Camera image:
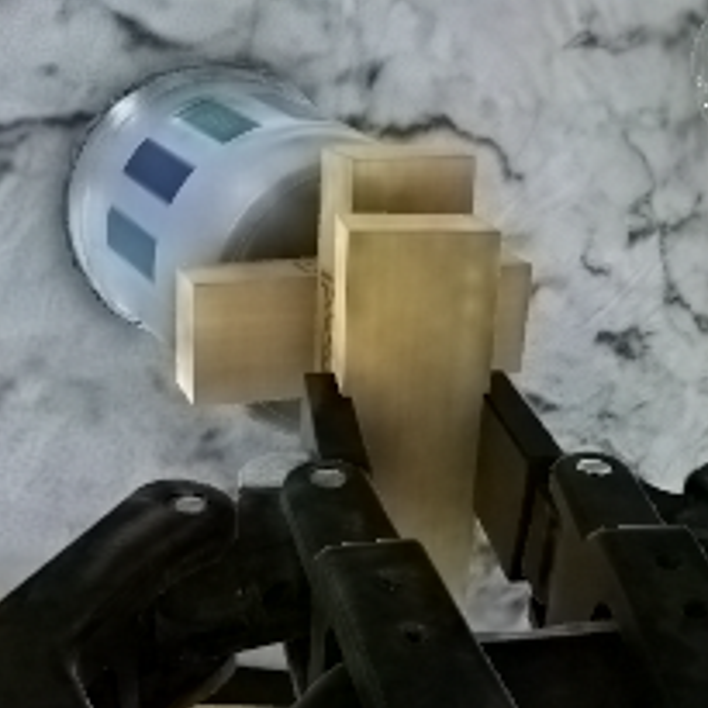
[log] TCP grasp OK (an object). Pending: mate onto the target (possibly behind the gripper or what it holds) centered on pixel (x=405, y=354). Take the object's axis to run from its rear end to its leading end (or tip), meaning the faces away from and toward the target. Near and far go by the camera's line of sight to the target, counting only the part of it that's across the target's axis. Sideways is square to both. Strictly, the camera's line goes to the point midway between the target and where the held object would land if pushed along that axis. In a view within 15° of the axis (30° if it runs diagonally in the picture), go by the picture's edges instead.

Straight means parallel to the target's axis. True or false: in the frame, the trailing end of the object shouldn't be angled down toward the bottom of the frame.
True
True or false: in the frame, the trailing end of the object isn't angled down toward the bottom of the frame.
False
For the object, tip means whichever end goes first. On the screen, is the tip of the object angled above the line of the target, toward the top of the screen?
Yes
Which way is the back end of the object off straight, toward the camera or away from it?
Toward the camera, by 12°.
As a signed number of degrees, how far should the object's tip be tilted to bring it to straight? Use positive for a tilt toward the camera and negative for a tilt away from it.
+12°
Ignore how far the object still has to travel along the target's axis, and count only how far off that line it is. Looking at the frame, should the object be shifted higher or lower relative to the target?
Higher
